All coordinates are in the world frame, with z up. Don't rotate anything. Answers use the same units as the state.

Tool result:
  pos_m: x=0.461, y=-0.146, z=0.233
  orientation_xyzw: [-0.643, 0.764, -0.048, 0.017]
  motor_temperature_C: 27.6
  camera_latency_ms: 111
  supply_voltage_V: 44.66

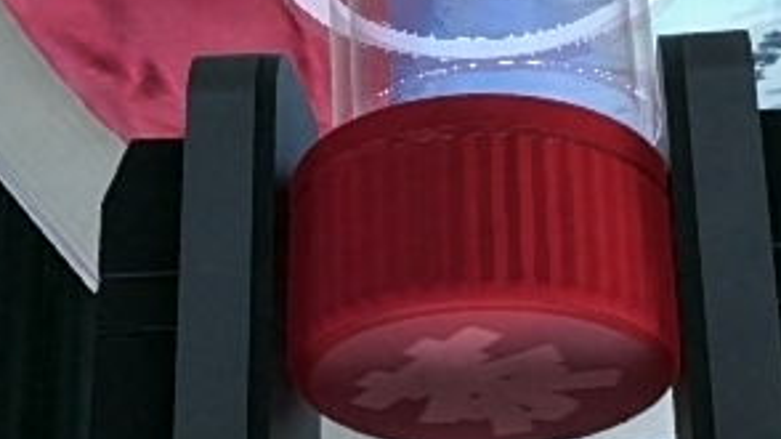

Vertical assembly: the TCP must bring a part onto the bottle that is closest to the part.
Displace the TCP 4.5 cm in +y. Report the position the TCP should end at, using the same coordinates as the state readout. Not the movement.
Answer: x=0.461, y=-0.101, z=0.233

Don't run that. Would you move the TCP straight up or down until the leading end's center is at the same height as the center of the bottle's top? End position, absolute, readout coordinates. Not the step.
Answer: x=0.461, y=-0.146, z=0.231
